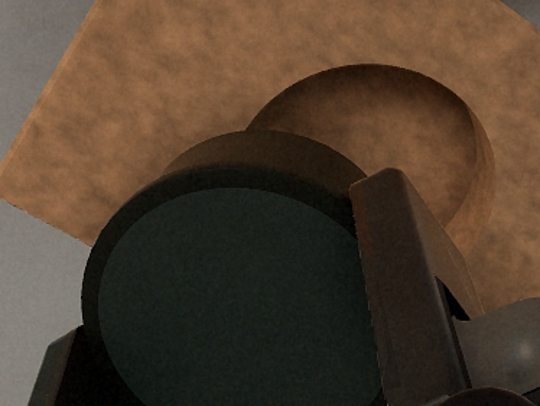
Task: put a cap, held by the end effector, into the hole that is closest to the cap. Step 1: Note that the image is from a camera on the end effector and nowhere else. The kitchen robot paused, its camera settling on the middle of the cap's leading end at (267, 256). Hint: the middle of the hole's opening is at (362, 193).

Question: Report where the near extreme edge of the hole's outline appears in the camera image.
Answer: (350, 64)
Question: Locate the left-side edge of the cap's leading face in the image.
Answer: (139, 262)
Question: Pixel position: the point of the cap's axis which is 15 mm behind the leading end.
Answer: (250, 306)
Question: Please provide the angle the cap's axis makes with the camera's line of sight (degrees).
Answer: 30°
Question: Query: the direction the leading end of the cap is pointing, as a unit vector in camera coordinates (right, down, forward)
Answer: [0.12, -0.32, 0.94]
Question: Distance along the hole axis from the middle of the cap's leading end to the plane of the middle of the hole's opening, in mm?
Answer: 4 mm
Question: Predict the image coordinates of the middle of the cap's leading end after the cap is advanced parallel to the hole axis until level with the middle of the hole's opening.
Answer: (267, 241)
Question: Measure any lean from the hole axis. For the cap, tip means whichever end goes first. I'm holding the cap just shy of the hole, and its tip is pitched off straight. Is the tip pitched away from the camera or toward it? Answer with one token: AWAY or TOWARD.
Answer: AWAY
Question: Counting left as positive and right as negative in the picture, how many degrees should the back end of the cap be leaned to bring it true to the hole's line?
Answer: -8°
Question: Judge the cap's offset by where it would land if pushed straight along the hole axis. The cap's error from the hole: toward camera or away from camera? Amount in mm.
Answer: Away from camera, 7 mm.
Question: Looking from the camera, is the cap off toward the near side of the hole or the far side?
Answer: Far side
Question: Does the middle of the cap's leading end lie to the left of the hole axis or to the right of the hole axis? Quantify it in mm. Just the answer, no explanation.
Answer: Left, 17 mm
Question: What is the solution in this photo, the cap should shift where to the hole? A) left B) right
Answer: B
